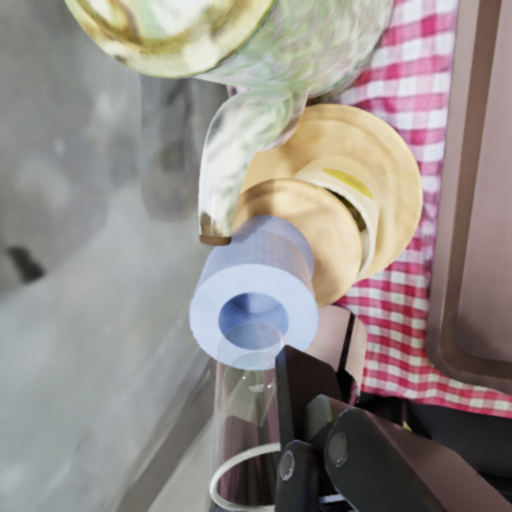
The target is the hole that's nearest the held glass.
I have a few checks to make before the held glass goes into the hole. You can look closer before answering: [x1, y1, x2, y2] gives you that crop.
[100, 232, 380, 512]
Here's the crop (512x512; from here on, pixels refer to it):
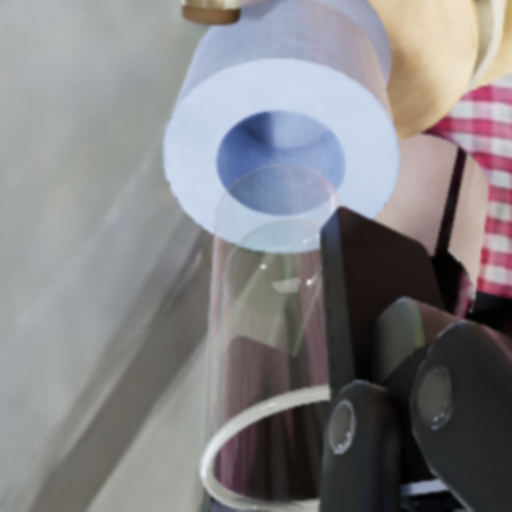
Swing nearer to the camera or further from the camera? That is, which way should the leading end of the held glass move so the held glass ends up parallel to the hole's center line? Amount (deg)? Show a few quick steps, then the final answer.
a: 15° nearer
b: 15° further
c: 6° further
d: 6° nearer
If it were straight, the held glass would be seen about 41° from end-on
It's seen about 47° from end-on
Its tail end leans 47 - 41 = 6° further from the camera, so its leading end points nearer to the camera
Answer: c
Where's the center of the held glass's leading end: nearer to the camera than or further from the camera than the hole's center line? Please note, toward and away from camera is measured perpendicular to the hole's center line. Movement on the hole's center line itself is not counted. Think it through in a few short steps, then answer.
Leading end at (277, 207), hole at (280, 165)
Gap along the axis ≈ 20.2 mm
Pushed straight in, it lands at (280, 157)
Its miss has a component of 7.7 px nearer to the camera
Scale that way ≈ 2.94 px/mm
Offset = 7.7 / 2.94 = 2.6 mm
Answer: nearer
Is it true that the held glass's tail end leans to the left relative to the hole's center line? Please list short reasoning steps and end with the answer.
Leading end at (277, 207)
50 mm back along its center line: (313, 421)
If it were straight, that would be at (264, 408)
The difference has a component of 50.0 px to the right
At about 5.83 px/mm, that's 50.0 / 5.83 = 8.6 mm
Its tail end leans asin(8.6 / 50) = 10° that way, so its leading end points to the left
Answer: no
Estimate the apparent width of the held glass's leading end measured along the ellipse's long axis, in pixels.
122
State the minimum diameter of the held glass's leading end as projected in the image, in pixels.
86
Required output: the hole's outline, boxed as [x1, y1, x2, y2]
[216, 110, 345, 215]
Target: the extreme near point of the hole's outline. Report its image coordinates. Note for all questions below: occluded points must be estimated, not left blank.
(284, 110)
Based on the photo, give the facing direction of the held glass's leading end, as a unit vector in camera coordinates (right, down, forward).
[-0.14, -0.51, 0.85]
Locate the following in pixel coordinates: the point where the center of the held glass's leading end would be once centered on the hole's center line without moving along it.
(278, 215)
